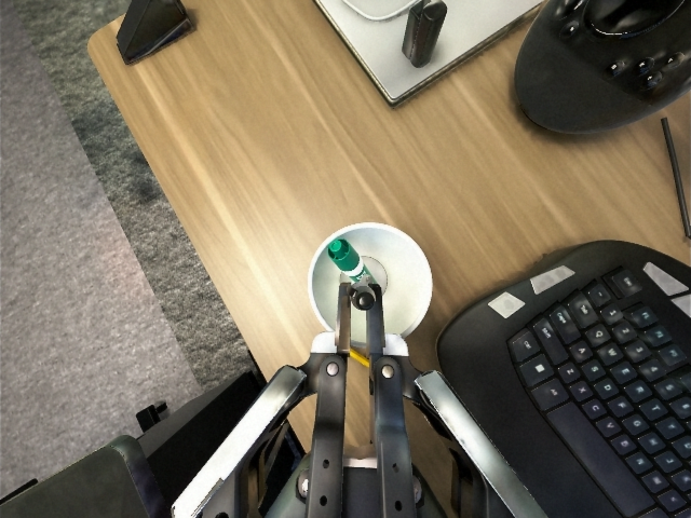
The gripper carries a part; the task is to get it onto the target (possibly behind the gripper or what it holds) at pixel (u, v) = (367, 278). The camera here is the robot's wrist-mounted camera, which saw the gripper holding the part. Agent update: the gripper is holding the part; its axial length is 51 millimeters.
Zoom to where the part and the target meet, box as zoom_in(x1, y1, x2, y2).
zoom_in(290, 230, 400, 340)
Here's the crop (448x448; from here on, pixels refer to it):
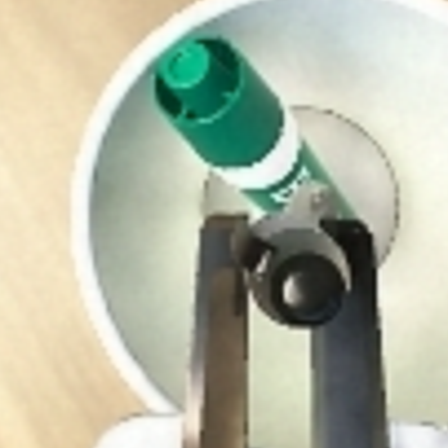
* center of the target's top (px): (318, 197)
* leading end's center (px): (281, 252)
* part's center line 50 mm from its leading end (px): (306, 289)
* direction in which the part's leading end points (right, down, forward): [0.02, 0.08, 1.00]
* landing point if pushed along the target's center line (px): (279, 241)
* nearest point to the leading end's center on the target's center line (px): (326, 200)

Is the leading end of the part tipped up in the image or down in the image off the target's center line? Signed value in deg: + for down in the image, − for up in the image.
1

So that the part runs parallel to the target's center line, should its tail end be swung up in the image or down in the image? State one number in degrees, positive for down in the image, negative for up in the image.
1

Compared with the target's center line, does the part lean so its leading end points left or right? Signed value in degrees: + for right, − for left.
-2

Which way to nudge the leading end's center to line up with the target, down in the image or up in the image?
up
